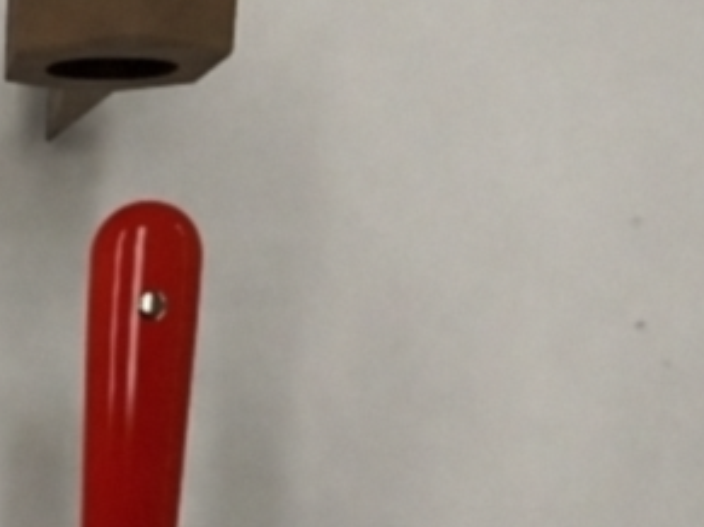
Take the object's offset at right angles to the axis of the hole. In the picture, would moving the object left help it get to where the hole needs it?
Yes

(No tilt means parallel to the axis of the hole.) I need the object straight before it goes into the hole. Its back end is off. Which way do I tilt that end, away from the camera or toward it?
Away from the camera.

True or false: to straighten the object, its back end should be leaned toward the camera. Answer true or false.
false

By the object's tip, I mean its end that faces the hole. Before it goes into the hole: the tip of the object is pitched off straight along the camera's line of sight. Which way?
Away from the lens

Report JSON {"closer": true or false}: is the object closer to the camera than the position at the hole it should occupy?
{"closer": true}

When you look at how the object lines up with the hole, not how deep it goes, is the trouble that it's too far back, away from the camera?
No

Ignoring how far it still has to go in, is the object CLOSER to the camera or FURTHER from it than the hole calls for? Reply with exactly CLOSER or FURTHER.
CLOSER
